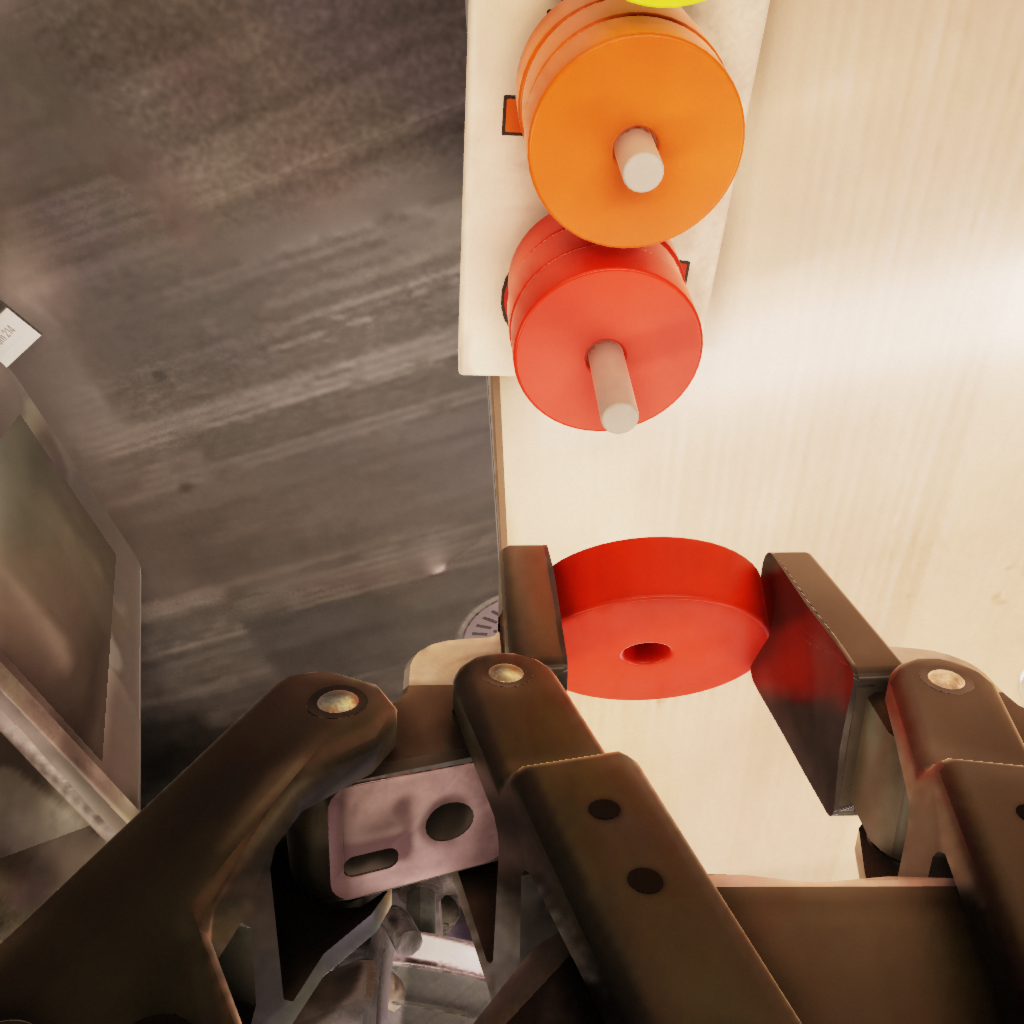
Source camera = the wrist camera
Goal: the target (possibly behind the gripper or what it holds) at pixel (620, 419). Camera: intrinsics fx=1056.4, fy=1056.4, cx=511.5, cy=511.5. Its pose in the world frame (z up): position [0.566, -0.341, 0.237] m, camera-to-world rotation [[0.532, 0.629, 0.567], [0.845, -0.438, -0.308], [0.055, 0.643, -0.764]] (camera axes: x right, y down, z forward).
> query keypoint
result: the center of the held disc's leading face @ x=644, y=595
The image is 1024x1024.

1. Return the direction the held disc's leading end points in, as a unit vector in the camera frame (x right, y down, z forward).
[-0.02, -0.84, 0.54]
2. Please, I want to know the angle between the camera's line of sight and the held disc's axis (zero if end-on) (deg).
62
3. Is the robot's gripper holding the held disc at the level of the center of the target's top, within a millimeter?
No
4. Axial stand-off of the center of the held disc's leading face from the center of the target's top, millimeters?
35.2 mm
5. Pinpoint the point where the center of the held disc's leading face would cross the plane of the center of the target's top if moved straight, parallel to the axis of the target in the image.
x=615, y=461
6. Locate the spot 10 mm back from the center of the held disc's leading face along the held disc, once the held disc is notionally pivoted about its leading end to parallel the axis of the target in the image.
x=654, y=642
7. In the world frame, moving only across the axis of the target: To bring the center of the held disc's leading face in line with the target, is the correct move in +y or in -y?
+y
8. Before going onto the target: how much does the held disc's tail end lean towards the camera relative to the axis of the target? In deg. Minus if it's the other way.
-16
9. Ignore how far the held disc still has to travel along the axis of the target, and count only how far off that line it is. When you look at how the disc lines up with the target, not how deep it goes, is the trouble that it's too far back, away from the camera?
Yes
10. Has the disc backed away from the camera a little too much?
Yes
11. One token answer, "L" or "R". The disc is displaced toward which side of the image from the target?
L
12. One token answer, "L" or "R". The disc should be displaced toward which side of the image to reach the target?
R
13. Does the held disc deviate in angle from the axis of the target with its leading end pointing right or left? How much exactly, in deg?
6° right
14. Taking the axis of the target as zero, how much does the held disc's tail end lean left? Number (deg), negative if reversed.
6
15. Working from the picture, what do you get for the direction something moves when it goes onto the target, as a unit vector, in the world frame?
[0.00, 0.00, -1.00]
